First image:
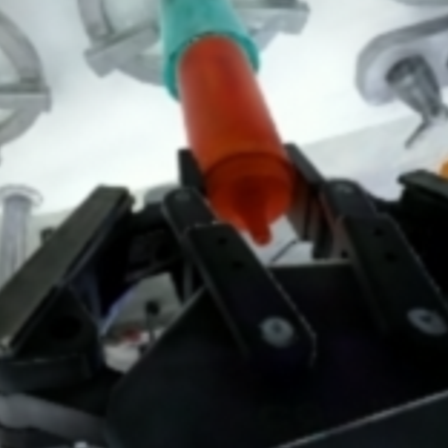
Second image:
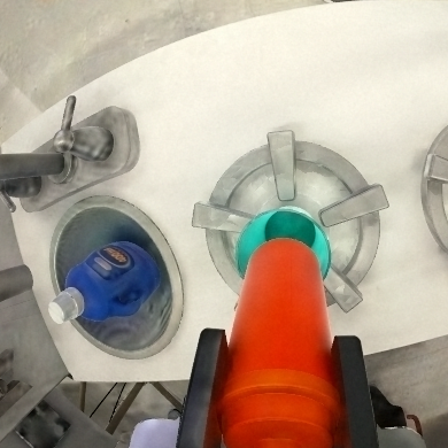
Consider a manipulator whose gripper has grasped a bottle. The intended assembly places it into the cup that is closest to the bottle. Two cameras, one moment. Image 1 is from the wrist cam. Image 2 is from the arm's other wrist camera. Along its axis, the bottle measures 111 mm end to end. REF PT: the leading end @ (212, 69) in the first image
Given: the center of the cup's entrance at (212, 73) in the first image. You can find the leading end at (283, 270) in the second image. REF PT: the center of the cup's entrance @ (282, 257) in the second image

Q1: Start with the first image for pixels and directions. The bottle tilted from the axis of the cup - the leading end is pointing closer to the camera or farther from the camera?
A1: farther
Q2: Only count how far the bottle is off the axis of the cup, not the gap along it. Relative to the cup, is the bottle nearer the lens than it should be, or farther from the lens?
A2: Nearer
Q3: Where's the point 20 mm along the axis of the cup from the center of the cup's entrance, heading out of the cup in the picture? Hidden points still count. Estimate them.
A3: (219, 100)
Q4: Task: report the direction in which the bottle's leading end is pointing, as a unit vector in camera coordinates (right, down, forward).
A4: [-0.05, -0.66, 0.75]
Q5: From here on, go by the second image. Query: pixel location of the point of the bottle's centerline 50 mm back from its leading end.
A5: (281, 339)
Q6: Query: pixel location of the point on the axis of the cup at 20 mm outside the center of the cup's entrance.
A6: (279, 268)
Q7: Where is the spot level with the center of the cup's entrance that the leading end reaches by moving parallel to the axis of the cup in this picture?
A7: (284, 267)
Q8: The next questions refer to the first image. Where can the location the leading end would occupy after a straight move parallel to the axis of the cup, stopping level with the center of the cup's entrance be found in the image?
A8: (210, 64)
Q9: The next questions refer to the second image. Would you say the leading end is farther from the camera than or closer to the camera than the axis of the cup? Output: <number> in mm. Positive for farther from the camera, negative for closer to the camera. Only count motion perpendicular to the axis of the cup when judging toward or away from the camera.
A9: 5.2
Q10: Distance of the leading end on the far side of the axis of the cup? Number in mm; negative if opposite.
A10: 5.2
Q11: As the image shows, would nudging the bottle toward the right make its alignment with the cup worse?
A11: Yes
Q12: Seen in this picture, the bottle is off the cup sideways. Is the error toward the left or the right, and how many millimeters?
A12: Toward the right, 2.2 mm
